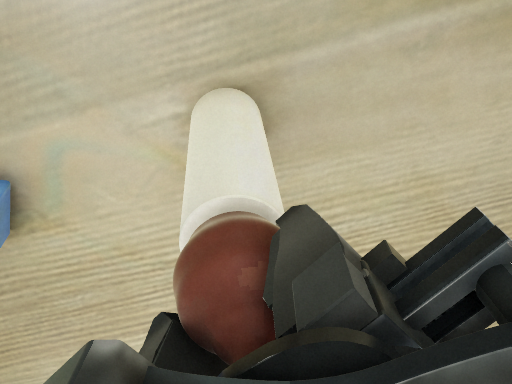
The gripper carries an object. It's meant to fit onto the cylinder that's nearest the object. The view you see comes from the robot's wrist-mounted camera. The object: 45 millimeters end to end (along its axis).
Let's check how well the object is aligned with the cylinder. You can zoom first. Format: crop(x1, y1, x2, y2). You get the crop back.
crop(130, 144, 370, 384)
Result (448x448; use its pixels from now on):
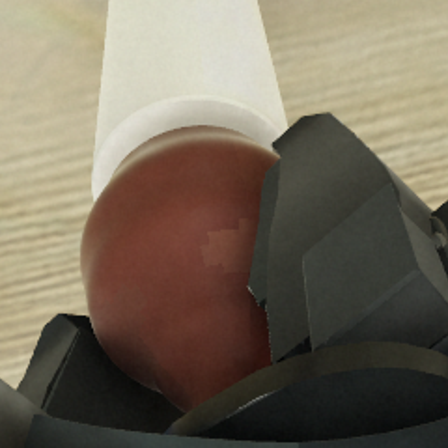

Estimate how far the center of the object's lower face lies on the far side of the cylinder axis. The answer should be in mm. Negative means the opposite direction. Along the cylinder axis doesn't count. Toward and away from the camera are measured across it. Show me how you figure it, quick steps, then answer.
Leading end at [194, 201], cylinder at [196, 188]
Gap along the axis ≈ 2.4 mm
Pushed straight on, it lands at [193, 191]
Its miss has a component of 2.7 px further from the camera
Scale that way ≈ 5.75 px/mm
Offset = 2.7 / 5.75 = 0.5 mm
Answer: 0.5

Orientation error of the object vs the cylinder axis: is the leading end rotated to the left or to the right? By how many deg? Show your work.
Leading end at [194, 201]
30 mm back along its center line: [230, 362]
If it were straight, that would be at [205, 362]
The difference has a component of 25.0 px to the right
At about 8.95 px/mm, that's 25.0 / 8.95 = 2.8 mm
Its back end leans asin(2.8 / 30) = 5° that way, so its leading end points to the left
Answer: 5 deg left

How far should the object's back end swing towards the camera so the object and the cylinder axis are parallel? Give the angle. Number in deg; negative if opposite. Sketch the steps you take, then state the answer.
If it were straight, the object would be seen about 36° from end-on
It's seen about 38° from end-on
Its back end leans 38 - 36 = 2° further from the camera, so its leading end points nearer to the camera
Answer: 2

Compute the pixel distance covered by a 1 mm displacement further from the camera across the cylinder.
5.8

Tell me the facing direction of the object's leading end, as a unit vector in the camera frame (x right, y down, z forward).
[-0.17, -0.49, 0.85]
